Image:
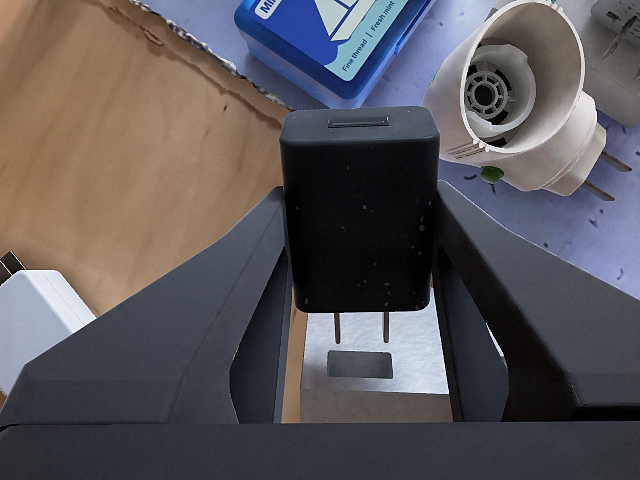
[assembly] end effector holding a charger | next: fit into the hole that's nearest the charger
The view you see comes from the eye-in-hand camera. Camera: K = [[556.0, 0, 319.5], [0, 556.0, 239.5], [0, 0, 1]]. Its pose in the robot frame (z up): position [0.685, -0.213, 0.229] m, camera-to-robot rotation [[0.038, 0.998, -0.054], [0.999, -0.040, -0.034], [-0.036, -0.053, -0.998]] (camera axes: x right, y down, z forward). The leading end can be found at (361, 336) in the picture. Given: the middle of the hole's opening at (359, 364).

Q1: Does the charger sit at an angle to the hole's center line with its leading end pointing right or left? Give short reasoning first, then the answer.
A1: Leading end at (361, 336)
50 mm back along its center line: (358, 163)
If it were straight, that would be at (371, 163)
The difference has a component of 13.1 px left
At about 4.57 px/mm, that's 13.1 / 4.57 = 2.9 mm
Its tail end leans asin(2.9 / 50) = 3° that way, so its leading end points right
Answer: Right

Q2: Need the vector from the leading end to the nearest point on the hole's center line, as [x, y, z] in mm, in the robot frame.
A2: [-0.4, -0.1, -0.5]

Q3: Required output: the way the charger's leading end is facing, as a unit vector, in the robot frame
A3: [0.82, 0.00, -0.57]

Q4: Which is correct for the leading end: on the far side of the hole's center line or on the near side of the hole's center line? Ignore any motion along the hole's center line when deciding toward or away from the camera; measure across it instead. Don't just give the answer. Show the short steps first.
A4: Leading end at (361, 336), hole at (359, 364)
Gap along the axis ≈ 10.7 mm
Pushed straight in, it lands at (359, 365)
Its miss has a component of 1.7 px to the near side
Scale that way ≈ 2.57 px/mm
Offset = 1.7 / 2.57 = 0.7 mm
Answer: Near side

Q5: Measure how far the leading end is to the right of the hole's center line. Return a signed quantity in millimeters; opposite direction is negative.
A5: 0.1

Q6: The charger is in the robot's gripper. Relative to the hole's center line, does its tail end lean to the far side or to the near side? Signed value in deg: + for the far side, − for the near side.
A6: -1
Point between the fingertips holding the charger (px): (359, 204)
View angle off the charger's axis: 48°
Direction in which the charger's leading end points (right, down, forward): [0.05, 0.85, 0.53]
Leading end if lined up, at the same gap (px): (361, 334)
